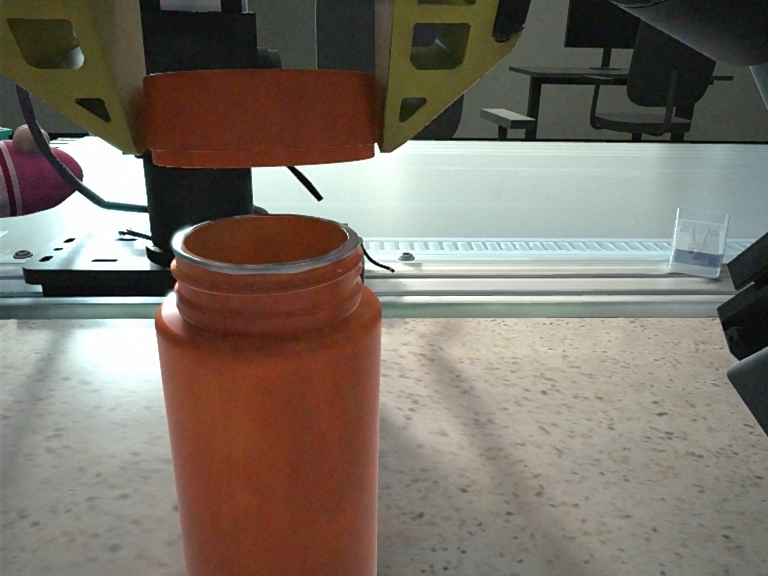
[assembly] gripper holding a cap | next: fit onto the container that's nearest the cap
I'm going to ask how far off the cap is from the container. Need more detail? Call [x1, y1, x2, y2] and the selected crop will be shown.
[70, 20, 370, 320]
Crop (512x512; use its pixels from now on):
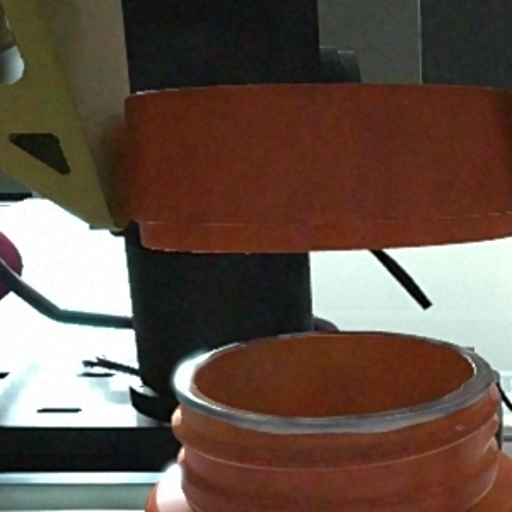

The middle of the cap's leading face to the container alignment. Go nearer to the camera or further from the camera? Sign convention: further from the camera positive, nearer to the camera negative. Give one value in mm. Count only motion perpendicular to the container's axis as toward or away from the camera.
-10.0

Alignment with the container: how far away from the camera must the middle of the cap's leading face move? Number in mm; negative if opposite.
-10.0

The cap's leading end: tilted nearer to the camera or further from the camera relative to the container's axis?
Nearer

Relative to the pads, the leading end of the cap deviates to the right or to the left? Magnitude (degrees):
Right, 1 degree

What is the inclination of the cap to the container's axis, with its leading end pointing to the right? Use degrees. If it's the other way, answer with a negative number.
1
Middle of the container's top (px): [337, 369]
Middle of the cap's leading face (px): [336, 237]
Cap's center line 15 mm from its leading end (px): [328, 121]
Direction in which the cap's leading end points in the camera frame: [0.02, 0.97, 0.26]
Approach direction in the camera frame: [-0.02, 0.93, 0.37]
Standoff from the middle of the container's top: 15.6 mm
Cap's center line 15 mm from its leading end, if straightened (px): [330, 122]
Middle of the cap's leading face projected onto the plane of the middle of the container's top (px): [341, 348]
